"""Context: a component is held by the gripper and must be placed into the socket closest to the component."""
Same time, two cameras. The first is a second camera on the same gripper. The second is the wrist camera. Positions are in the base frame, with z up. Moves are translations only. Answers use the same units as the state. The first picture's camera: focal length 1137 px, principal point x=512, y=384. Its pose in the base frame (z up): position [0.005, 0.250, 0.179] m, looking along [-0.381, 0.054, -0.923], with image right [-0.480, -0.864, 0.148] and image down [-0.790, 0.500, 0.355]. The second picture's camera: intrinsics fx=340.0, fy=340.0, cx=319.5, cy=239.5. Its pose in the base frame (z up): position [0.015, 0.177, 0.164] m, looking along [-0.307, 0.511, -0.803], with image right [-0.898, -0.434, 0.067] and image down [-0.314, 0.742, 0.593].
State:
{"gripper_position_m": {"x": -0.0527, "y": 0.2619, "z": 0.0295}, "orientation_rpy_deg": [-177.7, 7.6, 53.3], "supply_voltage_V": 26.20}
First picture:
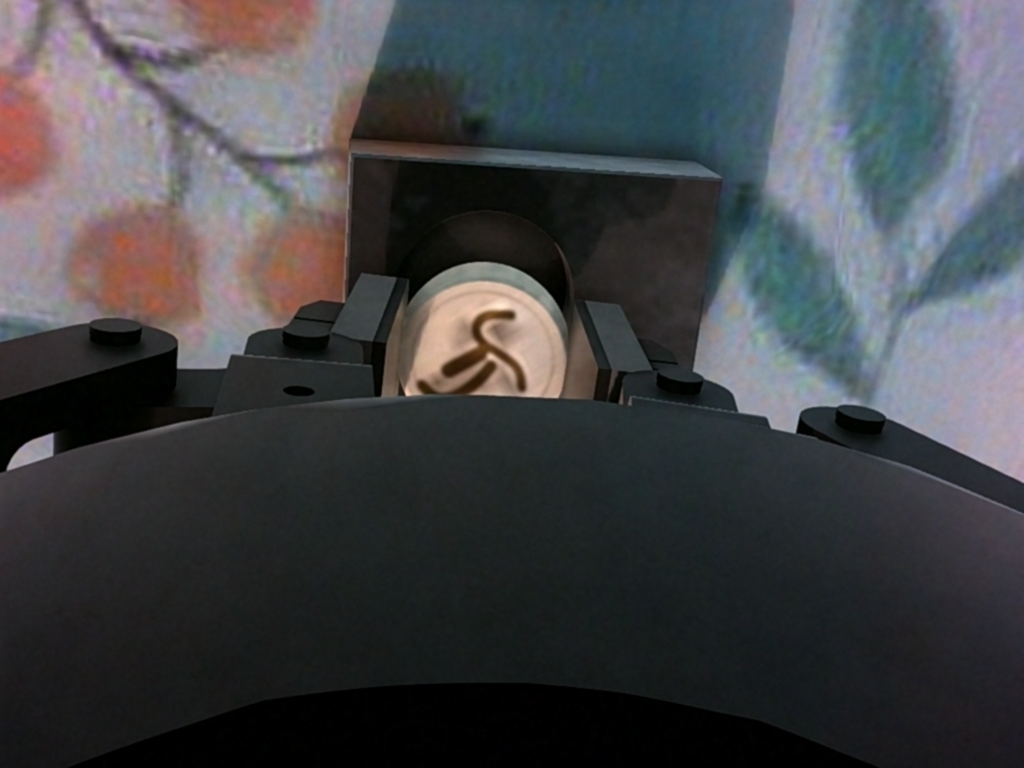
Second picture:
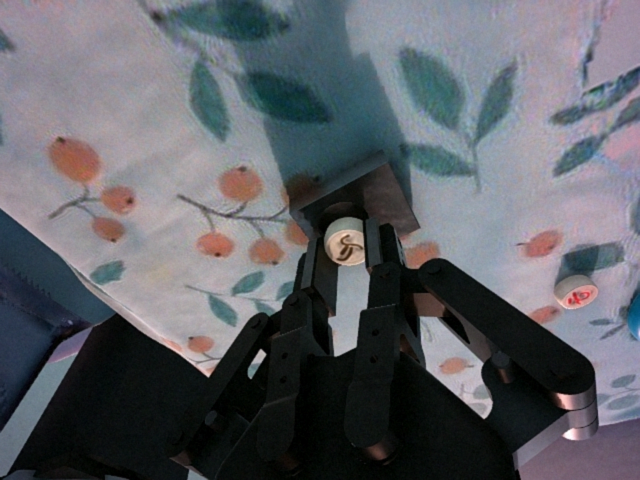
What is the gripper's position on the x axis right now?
-0.0527 m
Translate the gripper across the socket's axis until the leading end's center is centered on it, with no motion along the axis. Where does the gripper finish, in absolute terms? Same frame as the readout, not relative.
{"x": -0.0486, "y": 0.2588, "z": 0.0295}
